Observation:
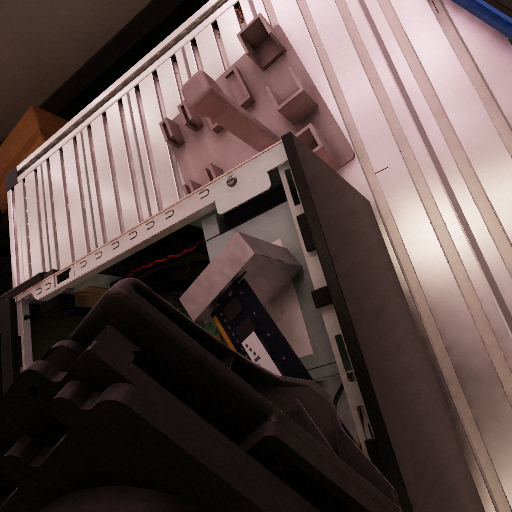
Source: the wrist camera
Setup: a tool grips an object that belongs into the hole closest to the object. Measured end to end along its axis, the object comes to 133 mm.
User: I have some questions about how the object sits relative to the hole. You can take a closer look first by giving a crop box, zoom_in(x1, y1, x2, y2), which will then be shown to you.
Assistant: zoom_in(170, 250, 330, 410)
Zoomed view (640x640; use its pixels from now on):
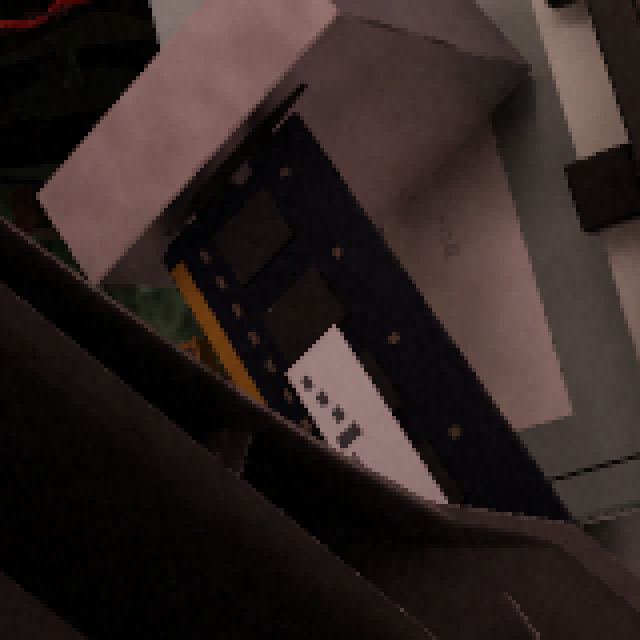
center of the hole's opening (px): [235, 161]
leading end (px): [227, 185]
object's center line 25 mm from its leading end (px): [314, 323]
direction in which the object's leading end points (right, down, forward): [-0.50, -0.68, 0.53]
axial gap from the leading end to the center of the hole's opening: 1.4 mm
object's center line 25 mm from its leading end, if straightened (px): [324, 322]
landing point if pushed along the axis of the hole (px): [222, 178]

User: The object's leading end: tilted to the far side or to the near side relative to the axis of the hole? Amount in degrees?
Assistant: 3 degrees to the far side

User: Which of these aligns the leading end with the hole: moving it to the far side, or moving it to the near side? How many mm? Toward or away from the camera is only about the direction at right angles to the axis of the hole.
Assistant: 2.2 mm to the near side
